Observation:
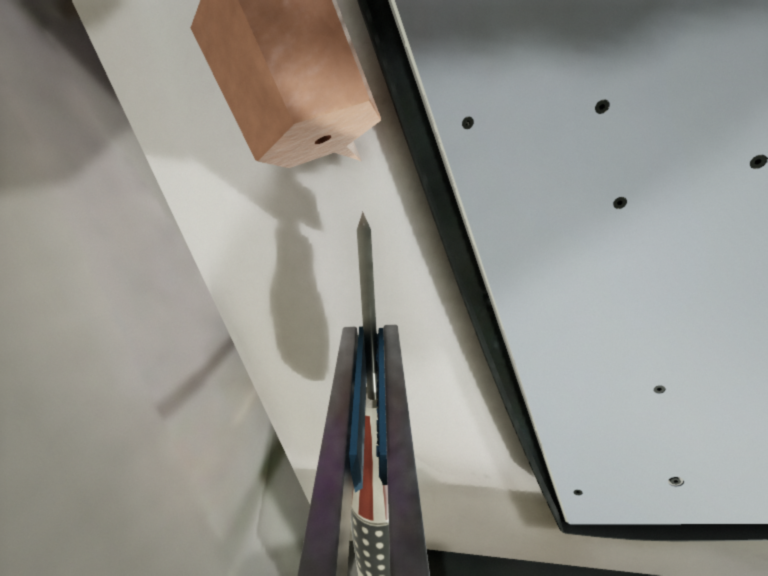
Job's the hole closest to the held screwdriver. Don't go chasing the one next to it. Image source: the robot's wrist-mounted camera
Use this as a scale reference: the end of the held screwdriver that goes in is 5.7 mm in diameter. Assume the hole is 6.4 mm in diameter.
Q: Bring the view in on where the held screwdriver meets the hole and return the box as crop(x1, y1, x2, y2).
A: crop(290, 100, 480, 290)
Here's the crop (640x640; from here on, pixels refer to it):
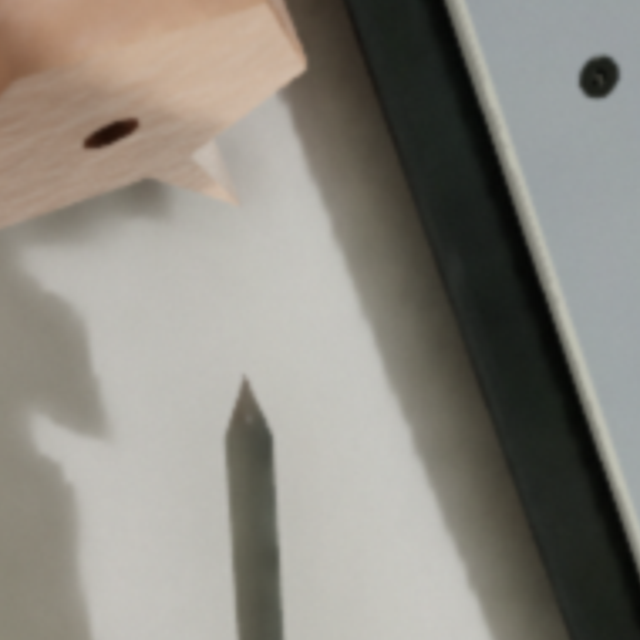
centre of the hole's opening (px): (111, 134)
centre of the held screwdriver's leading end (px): (244, 373)
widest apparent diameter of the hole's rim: 62 px
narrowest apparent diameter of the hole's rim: 19 px
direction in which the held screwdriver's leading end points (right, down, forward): [-0.04, -0.97, -0.23]
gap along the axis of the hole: 27.3 mm
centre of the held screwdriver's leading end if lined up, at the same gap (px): (218, 383)
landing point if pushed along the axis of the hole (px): (140, 128)

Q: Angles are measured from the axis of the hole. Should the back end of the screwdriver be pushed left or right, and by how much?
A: Right, 20.6°

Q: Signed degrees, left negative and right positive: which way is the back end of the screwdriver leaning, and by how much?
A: -20.6°
